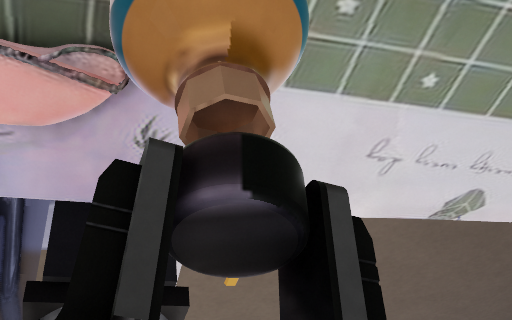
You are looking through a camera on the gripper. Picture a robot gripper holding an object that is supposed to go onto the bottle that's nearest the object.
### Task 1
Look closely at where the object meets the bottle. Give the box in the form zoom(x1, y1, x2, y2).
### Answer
zoom(40, 0, 350, 310)
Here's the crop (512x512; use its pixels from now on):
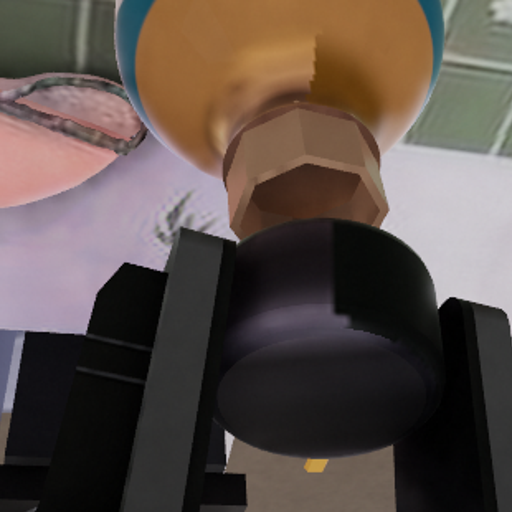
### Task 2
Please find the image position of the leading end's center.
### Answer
(322, 291)
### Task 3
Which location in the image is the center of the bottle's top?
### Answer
(309, 218)
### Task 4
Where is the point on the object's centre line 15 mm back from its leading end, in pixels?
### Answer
(322, 383)
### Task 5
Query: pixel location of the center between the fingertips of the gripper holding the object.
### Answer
(321, 349)
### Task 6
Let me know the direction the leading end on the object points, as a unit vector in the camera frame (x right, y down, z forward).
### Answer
[-0.03, -0.72, 0.69]
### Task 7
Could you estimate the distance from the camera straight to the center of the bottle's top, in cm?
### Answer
13.1 cm
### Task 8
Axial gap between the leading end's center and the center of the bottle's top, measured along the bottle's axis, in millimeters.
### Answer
20.0 mm
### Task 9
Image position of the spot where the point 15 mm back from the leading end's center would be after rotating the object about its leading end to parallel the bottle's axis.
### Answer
(336, 381)
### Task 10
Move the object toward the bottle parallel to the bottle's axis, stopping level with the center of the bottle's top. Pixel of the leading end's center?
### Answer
(306, 193)
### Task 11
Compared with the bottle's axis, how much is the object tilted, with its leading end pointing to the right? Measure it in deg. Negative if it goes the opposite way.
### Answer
6
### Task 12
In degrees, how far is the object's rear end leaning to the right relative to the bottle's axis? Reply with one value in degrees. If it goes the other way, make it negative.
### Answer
-6
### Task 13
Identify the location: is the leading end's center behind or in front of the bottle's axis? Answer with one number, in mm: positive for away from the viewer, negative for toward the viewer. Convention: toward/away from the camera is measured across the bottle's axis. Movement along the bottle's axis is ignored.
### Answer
-5.1
